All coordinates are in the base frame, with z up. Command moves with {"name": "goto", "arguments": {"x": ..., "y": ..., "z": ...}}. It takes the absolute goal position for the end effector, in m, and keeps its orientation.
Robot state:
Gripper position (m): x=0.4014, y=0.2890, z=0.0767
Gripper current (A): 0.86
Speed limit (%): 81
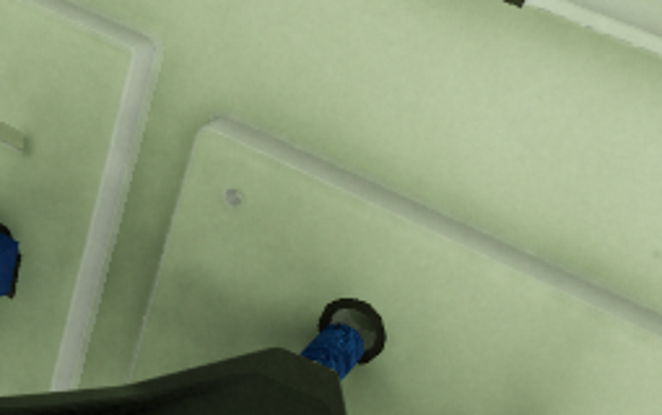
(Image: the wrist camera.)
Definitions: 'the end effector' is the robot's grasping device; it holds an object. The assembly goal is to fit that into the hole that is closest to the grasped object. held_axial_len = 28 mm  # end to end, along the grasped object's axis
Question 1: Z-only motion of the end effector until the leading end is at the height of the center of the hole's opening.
{"name": "goto", "arguments": {"x": 0.4014, "y": 0.2890, "z": 0.0756}}
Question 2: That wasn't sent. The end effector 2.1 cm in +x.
{"name": "goto", "arguments": {"x": 0.4224, "y": 0.2890, "z": 0.0767}}
